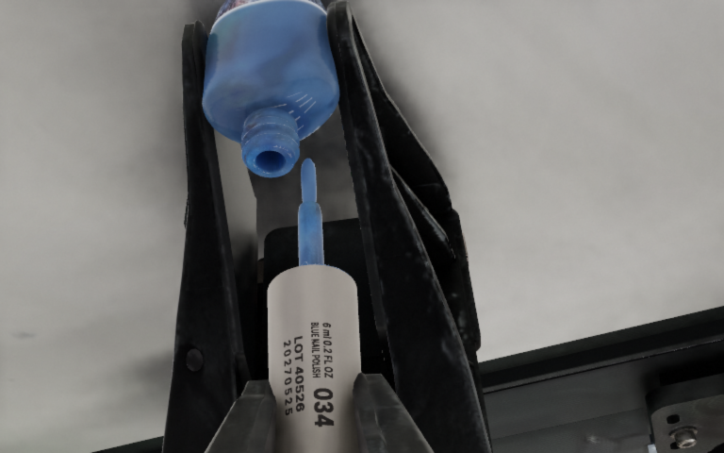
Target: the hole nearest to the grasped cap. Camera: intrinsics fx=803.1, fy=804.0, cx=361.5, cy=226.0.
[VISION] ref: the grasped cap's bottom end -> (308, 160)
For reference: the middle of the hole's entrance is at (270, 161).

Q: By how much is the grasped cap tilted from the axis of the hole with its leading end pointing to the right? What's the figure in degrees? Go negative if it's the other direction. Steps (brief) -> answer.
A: Leading end at (308, 160)
50 mm back along its center line: (314, 365)
If it were straight, that would be at (317, 368)
The difference has a component of 2.9 px to the left
At about 5.75 px/mm, that's 2.9 / 5.75 = 0.5 mm
Its rear end leans asin(0.5 / 50) = 1° that way, so its leading end points to the right
So: 1
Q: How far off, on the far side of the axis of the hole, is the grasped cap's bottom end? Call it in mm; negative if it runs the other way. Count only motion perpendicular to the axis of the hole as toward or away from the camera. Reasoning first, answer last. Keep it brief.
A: Leading end at (308, 160), hole at (270, 161)
Gap along the axis ≈ 1.7 mm
Pushed straight in, it lands at (307, 154)
Its miss has a component of 6.1 px nearer to the camera
Scale that way ≈ 3.23 px/mm
Offset = 6.1 / 3.23 = 1.9 mm
So: -1.9
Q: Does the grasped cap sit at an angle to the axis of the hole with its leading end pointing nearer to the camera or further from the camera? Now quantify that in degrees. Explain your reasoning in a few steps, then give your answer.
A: If it were straight, the grasped cap would be seen about 46° from end-on
It's seen about 45° from end-on
Its rear end leans 46 - 45 = 1° nearer to the camera, so its leading end points further from the camera
So: 1° further
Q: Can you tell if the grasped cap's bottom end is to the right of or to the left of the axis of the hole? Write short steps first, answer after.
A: Leading end at (308, 160), hole at (270, 161)
Gap along the axis ≈ 1.7 mm
Pushed straight in, it lands at (307, 154)
Its miss has a component of 37.5 px to the right
Scale that way ≈ 4.66 px/mm
Offset = 37.5 / 4.66 = 8.0 mm
So: right
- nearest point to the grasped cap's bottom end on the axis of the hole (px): (270, 167)
